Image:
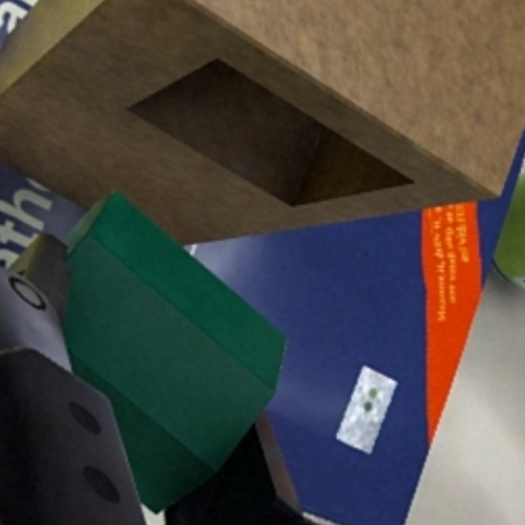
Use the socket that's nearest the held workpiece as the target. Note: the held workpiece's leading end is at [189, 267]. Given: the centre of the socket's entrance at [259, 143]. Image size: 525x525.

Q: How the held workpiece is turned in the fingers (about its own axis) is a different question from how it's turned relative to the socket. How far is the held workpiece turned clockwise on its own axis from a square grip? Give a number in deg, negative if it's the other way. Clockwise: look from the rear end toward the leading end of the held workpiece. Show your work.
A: Across its leading end, its midline runs from [105, 195] to [272, 337]
Square in the fingers, that would run from [107, 194] to [269, 337]
So it's rolled about 3° anticlockwise
=> -3
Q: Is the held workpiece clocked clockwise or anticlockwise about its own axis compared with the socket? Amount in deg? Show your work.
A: Across its leading end, its midline runs from [105, 195] to [272, 337]
Matched to the socket, that would run from [109, 193] to [265, 336]
So it's rolled about 8° anticlockwise
=> Anticlockwise, 8°
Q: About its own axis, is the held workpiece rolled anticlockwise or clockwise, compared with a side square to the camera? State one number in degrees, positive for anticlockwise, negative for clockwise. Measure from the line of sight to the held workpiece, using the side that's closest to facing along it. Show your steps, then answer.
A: Across its leading end, its midline runs from [105, 195] to [272, 337]
Square to the camera, that would run from [103, 199] to [278, 336]
So it's rolled about 11° clockwise
=> -11
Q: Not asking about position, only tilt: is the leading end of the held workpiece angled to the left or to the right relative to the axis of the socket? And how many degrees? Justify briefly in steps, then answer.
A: Leading end at [189, 267]
20 mm back along its center line: [121, 354]
If it were straight, that would be at [145, 369]
The difference has a component of 28.4 px to the left
At about 5.73 px/mm, that's 28.4 / 5.73 = 5.0 mm
Its rear end leans asin(5.0 / 20) = 14° that way, so its leading end points to the right
=> Right, 14°
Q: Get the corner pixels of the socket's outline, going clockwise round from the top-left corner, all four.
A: [125, 109], [217, 57], [416, 182], [291, 207]
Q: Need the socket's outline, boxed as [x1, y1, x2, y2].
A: [125, 57, 416, 207]
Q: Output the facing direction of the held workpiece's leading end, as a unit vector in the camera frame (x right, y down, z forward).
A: [0.62, -0.76, 0.20]
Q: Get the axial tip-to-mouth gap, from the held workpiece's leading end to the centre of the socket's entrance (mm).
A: 26.8 mm
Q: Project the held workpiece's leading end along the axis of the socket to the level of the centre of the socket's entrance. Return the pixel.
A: [245, 139]
